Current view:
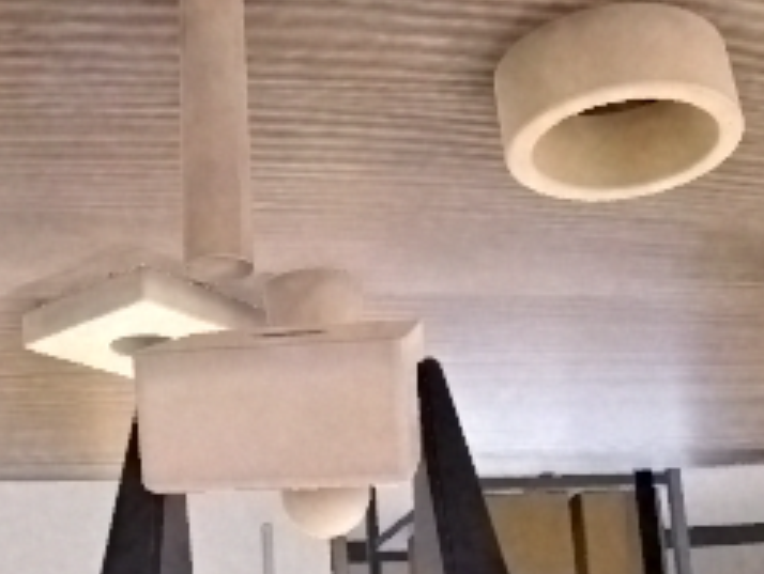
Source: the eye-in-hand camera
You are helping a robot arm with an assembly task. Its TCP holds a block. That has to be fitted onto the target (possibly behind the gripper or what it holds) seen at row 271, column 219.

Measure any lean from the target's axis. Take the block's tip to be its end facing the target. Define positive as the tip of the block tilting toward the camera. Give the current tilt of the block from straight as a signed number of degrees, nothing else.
23
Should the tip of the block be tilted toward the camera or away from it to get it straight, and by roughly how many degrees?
Away from the camera, 23°
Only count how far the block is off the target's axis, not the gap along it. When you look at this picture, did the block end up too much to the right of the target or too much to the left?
right
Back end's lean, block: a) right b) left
a
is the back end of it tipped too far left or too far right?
right
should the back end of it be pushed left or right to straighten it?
left
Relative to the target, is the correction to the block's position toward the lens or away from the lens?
Away from the lens
